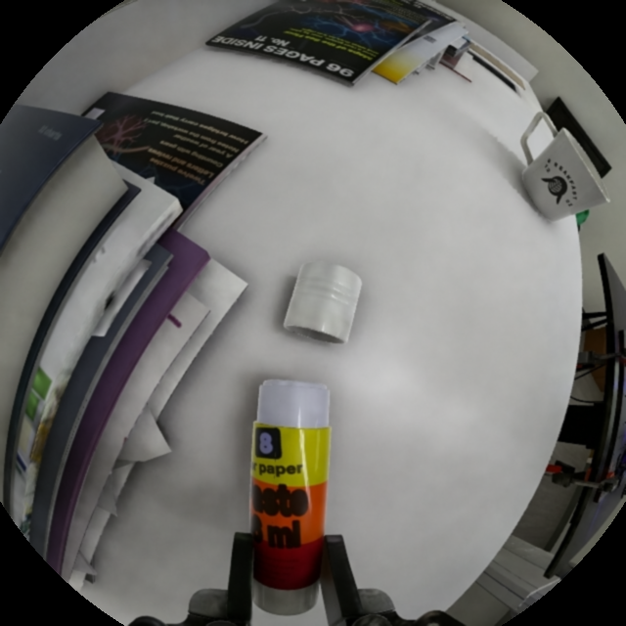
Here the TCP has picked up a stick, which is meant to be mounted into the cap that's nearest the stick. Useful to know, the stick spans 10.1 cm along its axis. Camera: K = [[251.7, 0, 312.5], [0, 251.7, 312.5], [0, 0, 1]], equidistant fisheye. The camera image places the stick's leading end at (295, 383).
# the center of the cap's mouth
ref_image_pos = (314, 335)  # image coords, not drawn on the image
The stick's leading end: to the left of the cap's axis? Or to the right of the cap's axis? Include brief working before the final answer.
Leading end at (295, 383), cap at (314, 335)
Gap along the axis ≈ 21.9 mm
Pushed straight in, it lands at (310, 329)
Its miss has a component of 5.9 px to the left
Scale that way ≈ 2.41 px/mm
Offset = 5.9 / 2.41 = 2.4 mm
Answer: Left

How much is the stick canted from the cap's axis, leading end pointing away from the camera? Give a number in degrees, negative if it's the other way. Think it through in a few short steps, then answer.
If it were straight, the stick would be seen about 94° from end-on
It's seen about 85° from end-on
Its rear end leans 94 - 85 = 9° nearer to the camera, so its leading end points further from the camera
Answer: 9

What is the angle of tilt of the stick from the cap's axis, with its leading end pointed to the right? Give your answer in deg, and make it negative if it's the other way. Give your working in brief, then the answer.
Leading end at (295, 383)
50 mm back along its center line: (288, 506)
If it were straight, that would be at (263, 494)
The difference has a component of 26.1 px to the right
At about 2.53 px/mm, that's 26.1 / 2.53 = 10.3 mm
Its rear end leans asin(10.3 / 50) = 12° that way, so its leading end points to the left
Answer: -12
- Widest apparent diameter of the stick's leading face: 64 px
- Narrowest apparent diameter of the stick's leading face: 5 px
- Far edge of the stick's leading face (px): (295, 385)
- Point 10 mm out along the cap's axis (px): (308, 357)
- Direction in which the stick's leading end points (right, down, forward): [0.05, -0.93, 0.36]
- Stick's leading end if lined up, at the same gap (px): (301, 383)
